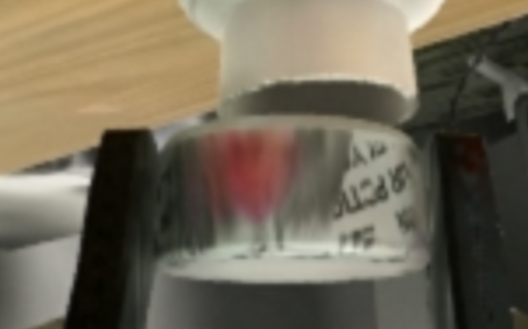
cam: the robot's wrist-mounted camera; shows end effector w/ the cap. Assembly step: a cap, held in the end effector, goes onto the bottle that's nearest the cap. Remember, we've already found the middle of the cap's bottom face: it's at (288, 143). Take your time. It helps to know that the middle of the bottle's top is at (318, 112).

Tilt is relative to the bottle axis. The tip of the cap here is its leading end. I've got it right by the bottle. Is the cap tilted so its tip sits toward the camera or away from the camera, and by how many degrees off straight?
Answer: Tip toward the camera, 4°
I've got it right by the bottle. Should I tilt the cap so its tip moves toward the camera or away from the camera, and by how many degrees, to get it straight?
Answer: Tip away from the camera, 4°
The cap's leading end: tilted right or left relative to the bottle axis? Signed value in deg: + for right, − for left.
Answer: 1
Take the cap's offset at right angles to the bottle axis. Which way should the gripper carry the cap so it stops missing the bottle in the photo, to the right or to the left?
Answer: It should carry it to the right.
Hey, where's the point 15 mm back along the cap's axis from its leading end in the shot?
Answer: (289, 250)
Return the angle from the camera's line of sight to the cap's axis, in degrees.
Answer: 78 degrees
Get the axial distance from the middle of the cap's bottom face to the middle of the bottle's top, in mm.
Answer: 4 mm
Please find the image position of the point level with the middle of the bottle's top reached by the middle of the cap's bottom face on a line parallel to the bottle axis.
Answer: (288, 116)
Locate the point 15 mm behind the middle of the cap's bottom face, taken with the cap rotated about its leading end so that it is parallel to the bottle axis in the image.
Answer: (290, 249)
